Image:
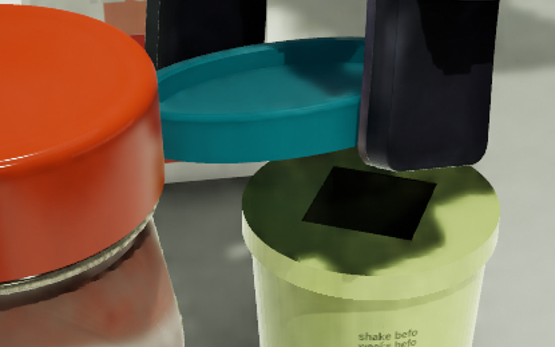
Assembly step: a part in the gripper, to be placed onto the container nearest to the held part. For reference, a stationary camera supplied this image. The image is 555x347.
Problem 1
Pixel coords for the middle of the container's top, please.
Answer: (370, 201)
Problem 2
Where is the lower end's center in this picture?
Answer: (284, 115)
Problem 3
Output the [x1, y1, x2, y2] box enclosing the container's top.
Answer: [241, 137, 500, 276]
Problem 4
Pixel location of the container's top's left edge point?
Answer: (240, 199)
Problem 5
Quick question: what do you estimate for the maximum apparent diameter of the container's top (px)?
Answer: 259 px
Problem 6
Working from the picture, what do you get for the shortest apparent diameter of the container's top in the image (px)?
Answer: 138 px
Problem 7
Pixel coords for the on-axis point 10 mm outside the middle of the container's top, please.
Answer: (372, 152)
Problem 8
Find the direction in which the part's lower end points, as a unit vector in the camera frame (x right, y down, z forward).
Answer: [0.12, 0.94, 0.33]
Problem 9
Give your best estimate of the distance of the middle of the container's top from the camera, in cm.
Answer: 24.7 cm
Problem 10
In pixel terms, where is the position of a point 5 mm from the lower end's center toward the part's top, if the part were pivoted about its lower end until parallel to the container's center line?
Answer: (284, 88)
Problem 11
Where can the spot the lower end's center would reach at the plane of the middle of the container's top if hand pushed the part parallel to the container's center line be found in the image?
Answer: (284, 216)
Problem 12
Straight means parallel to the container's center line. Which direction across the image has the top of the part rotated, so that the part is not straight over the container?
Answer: Left
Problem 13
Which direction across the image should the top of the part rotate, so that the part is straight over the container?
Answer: Right
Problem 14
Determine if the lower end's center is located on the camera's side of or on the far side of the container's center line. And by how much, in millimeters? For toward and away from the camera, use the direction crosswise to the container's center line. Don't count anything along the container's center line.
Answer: Camera's side, 5.5 mm
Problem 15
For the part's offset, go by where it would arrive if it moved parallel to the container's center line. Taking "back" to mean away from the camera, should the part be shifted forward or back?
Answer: back
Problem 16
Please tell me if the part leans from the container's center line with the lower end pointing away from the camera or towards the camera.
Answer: Towards
